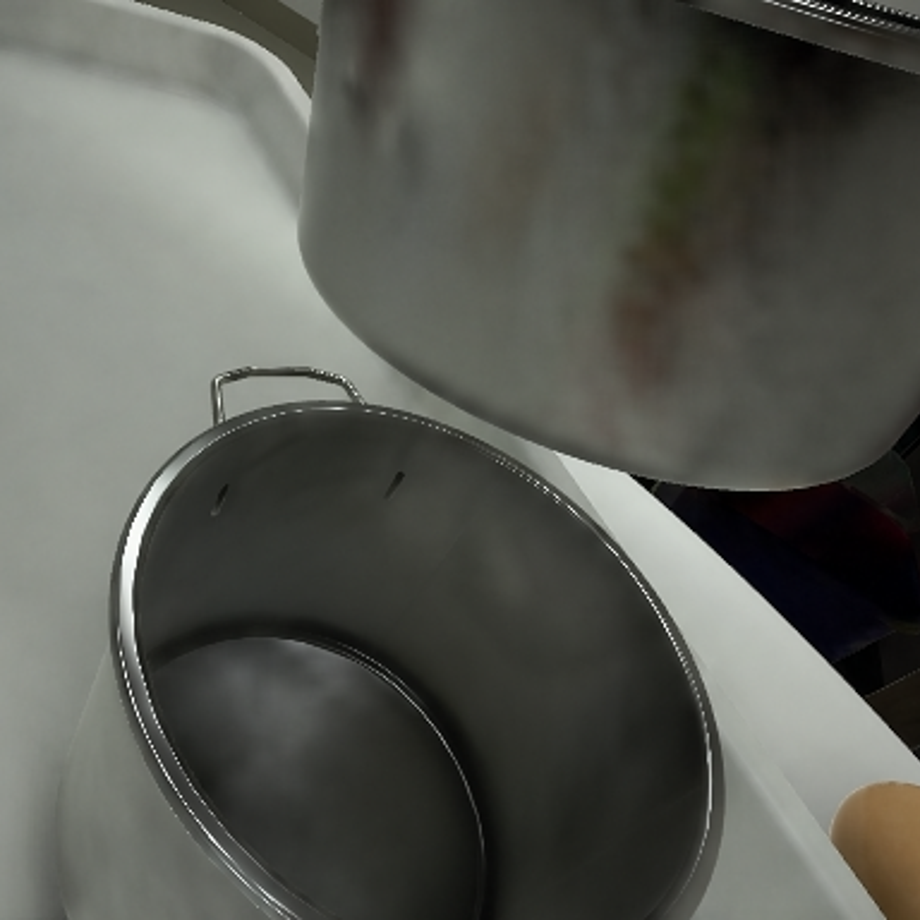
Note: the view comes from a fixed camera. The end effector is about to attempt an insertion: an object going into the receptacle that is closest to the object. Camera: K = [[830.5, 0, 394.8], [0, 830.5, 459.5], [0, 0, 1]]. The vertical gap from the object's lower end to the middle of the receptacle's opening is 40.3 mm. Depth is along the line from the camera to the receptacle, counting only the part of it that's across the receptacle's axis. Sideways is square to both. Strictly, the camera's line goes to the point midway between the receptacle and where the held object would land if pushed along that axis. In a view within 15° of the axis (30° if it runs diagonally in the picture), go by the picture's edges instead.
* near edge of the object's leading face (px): (478, 430)
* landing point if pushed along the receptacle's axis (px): (457, 494)
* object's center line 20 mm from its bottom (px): (640, 179)
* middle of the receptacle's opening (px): (449, 626)
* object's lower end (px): (585, 314)
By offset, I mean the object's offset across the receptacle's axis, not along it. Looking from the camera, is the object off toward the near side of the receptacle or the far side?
Far side
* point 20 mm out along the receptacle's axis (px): (517, 543)
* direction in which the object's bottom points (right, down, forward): [-0.23, 0.78, 0.57]
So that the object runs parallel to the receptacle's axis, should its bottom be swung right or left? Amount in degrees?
13 deg left
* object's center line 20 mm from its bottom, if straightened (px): (670, 194)
